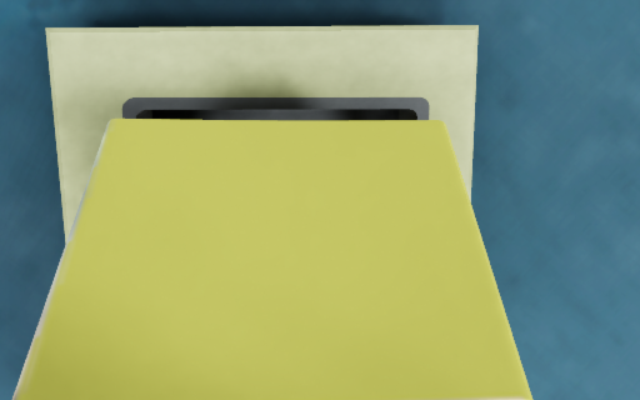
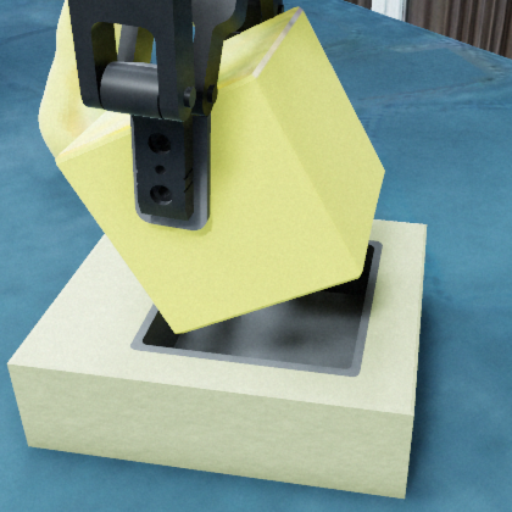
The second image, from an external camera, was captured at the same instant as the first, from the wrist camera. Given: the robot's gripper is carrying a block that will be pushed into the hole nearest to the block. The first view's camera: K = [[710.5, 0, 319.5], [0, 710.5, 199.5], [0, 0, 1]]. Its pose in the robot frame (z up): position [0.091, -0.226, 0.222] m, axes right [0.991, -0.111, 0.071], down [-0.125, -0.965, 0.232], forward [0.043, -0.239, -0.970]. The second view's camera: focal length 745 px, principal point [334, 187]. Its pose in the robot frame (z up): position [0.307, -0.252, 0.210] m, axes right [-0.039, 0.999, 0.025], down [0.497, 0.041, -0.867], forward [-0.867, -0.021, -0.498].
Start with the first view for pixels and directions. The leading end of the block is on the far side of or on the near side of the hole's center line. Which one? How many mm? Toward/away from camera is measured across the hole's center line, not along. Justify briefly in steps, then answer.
The first view: leading end at [279, 234], hole at [280, 242]
The second view: leading end at [288, 249], hole at [268, 289]
Let g be the gap along the axis, d the offset away from the first view's camera, and s the offset to the right in the first view
s ≈ -0.3 mm
In the first view it looks -1.9 mm out along the axis: 0.29 g + 0.96 d = -1.9
In the second view it looks 14.1 mm out along the axis: 0.79 g + 0.12 d - 0.6 s = 14.1
Solving: g = 18.8 mm, d = -7.7 mm
Final answer: 7.7 mm to the near side

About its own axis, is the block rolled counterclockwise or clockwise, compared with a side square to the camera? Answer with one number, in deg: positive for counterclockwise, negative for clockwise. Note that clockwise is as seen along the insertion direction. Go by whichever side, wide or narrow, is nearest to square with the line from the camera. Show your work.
Across its leading end, its midline runs from [131, 236] to [424, 232]
Square to the camera, that would run from [131, 235] to [424, 233]
So it's rolled about 1° counterclockwise
Final answer: 1

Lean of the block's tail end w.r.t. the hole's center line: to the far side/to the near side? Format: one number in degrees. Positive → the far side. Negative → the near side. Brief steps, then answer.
If it were straight, the block would be seen about 16° from end-on
It's seen about 44° from end-on
Its tail end leans 44 - 16 = 28° to the far side, so its leading end points to the near side
Final answer: 28

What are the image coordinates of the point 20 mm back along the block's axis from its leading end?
[279, 297]

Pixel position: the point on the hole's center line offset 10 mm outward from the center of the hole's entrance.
[281, 253]

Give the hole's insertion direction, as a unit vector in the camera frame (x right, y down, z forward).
[-0.07, -0.23, 0.97]

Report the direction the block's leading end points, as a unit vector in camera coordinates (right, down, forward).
[-0.05, -0.66, 0.75]

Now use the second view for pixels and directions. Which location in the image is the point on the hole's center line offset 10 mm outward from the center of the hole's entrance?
[268, 267]

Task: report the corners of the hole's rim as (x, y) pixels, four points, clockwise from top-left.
[203, 227], [374, 245], [353, 370], [138, 344]

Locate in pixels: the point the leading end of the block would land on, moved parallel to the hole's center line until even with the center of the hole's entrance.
[289, 291]

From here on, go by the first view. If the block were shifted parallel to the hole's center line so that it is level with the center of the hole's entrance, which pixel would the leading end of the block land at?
[278, 214]

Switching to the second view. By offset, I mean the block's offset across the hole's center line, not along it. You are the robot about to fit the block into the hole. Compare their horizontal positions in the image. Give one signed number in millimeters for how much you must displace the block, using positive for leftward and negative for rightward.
+7.6 mm

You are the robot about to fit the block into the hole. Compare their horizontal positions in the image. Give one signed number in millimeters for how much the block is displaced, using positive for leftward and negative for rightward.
-7.6 mm
